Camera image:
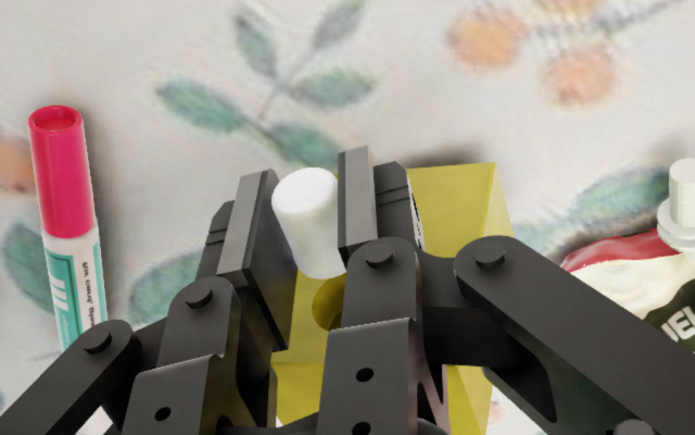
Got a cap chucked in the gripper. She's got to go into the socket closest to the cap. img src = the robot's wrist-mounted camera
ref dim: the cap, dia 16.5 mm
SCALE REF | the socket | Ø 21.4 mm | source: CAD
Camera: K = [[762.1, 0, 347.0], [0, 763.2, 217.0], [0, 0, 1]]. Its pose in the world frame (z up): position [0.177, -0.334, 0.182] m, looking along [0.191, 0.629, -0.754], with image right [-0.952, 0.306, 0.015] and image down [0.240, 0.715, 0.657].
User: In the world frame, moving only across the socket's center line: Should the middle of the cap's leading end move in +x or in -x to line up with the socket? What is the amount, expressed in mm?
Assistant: +x, 1 mm
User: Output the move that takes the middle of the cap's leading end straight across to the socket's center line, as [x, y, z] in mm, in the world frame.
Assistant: [1.2, 0.0, -3.4]
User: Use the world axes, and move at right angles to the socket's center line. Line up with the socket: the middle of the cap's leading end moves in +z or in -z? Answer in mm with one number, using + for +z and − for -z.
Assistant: -3
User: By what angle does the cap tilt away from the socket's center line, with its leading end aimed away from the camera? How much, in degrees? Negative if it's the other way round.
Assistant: +3
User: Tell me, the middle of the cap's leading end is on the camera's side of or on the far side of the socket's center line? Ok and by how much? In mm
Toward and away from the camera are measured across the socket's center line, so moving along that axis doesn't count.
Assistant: Camera's side, 4 mm
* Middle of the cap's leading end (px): (330, 250)
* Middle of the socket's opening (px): (352, 298)
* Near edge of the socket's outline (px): (366, 328)
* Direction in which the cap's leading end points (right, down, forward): [0.28, 0.68, 0.67]
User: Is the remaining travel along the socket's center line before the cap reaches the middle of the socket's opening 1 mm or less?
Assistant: No
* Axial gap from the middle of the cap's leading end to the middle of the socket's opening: 20 mm
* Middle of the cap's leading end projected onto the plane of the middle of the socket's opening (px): (357, 308)
